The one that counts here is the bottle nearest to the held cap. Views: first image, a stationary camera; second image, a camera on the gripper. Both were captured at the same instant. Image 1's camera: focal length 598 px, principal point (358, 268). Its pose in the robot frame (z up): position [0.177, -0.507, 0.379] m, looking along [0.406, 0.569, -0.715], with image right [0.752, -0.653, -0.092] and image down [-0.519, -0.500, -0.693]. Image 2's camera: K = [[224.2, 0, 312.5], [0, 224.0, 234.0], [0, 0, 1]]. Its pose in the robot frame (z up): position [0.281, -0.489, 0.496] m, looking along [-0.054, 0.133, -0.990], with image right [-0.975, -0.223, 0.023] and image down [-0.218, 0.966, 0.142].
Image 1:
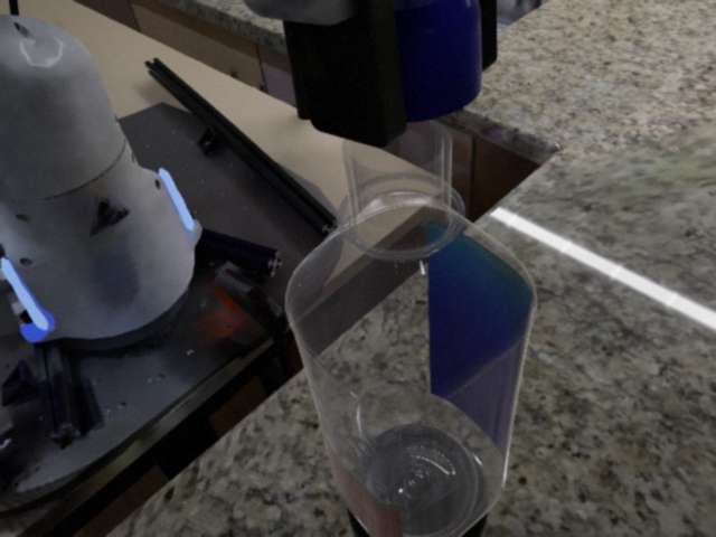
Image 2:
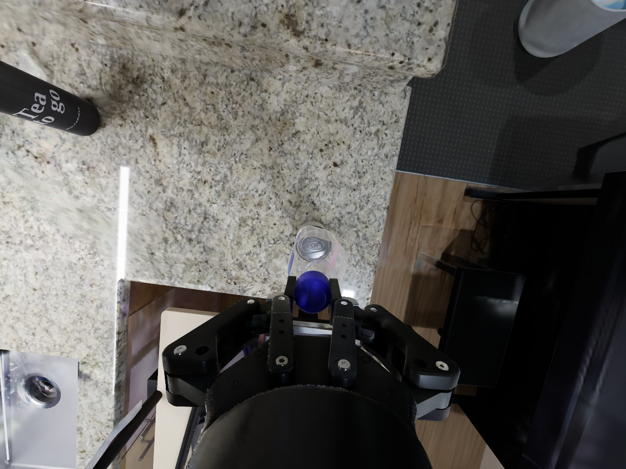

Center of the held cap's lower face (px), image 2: (312, 287)
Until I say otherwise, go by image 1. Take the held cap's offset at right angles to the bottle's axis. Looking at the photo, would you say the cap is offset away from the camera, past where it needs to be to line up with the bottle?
Yes
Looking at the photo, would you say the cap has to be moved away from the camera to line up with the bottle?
No
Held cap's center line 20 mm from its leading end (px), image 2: (312, 298)
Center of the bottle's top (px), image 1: (396, 142)
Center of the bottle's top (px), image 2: (320, 282)
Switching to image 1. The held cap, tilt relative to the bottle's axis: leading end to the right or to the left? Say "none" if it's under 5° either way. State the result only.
none
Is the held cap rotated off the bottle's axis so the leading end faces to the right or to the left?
Right
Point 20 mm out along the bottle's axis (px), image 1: (391, 60)
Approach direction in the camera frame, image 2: [-0.02, -0.14, 0.99]
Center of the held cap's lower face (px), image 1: (411, 89)
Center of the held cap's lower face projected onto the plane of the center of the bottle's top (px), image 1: (413, 127)
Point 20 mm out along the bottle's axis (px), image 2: (321, 291)
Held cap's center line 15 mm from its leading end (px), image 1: (407, 21)
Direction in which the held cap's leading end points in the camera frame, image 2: [0.01, -0.20, 0.98]
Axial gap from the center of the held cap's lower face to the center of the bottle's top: 10.0 mm
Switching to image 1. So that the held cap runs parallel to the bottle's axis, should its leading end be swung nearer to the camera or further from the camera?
Further
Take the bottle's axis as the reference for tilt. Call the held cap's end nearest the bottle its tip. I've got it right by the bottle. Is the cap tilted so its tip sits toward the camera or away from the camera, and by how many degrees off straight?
Tip toward the camera, 3.5°
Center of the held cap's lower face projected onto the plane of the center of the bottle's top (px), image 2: (312, 283)
